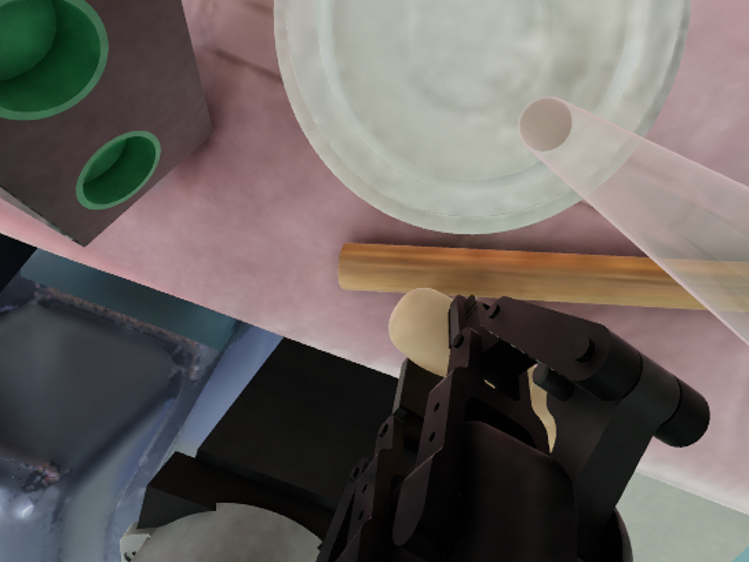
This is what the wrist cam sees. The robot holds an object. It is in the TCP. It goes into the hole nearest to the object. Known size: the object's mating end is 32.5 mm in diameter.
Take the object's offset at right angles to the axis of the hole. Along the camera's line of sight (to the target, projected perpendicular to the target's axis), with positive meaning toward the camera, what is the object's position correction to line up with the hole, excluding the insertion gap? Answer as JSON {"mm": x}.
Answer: {"mm": -3.2}

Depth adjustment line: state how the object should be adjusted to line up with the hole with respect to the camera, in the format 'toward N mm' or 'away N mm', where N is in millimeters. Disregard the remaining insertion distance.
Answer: away 3.2 mm

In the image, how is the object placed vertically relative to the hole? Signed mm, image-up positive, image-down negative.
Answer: +13.8 mm

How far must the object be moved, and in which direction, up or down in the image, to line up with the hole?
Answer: 13.8 mm down

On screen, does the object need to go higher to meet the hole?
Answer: No
